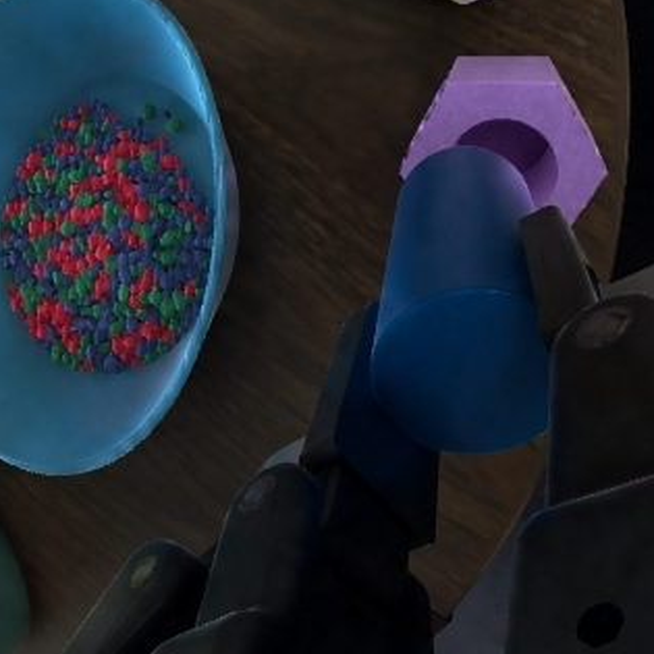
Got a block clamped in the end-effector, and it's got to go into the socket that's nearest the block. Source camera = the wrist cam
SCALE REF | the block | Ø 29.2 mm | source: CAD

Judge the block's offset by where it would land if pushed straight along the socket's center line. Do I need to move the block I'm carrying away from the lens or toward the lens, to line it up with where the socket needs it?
I need to move it away from the lens.

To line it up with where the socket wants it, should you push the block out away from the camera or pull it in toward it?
Push out

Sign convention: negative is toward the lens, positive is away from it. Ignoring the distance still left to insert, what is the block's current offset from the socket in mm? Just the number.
-3

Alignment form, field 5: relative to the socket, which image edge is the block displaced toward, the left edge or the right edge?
Left edge

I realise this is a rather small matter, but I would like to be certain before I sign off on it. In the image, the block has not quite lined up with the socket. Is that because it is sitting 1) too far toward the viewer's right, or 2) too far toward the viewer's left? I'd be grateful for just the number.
2

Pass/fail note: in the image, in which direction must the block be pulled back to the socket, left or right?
Right

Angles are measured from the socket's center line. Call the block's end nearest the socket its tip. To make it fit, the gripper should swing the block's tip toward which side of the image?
Right
